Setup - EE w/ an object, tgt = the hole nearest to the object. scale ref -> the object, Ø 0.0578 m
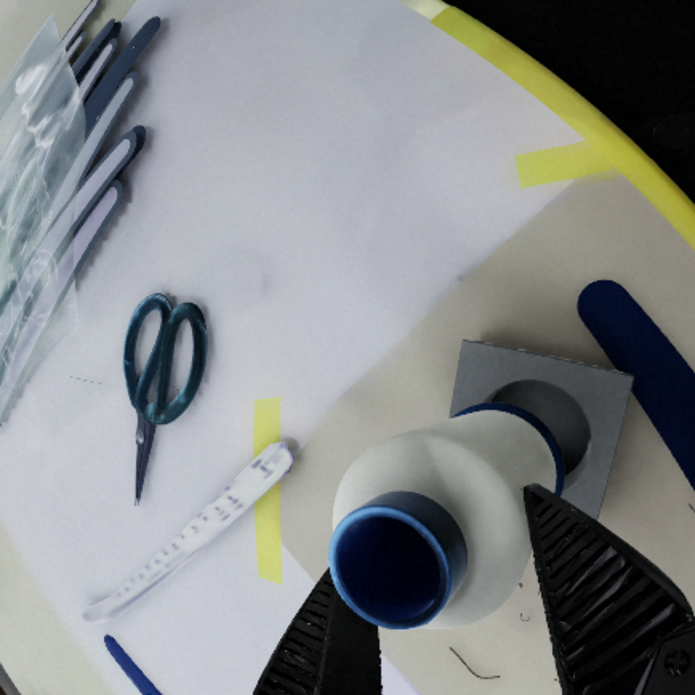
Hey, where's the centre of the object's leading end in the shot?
(495, 471)
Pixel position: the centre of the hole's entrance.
(530, 441)
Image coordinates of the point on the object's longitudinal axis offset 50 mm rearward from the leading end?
(463, 500)
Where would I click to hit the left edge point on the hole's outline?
(470, 437)
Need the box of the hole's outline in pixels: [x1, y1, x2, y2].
[470, 380, 591, 499]
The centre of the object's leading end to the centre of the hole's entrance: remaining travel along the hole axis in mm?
Can't tell exactly from nearly end-on: probably 20 to 44 mm. A look from the side would settle it.
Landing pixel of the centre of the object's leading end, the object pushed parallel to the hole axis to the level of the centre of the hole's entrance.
(507, 454)
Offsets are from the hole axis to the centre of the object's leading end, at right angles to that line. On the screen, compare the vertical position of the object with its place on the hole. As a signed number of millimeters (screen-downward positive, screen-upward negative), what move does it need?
-7 mm
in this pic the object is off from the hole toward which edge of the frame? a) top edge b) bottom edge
b
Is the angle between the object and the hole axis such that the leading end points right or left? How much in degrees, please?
Right, 2°
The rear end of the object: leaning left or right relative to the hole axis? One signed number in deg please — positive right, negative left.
-2
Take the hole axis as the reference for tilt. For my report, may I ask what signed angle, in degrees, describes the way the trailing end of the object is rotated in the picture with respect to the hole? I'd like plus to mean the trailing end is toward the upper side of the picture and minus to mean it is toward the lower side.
+3°
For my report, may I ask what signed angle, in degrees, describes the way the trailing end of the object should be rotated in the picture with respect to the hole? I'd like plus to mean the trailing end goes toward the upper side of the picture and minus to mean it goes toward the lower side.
-3°
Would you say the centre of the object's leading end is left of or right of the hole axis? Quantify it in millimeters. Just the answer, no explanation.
Left, 11 mm
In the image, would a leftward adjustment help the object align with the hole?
No
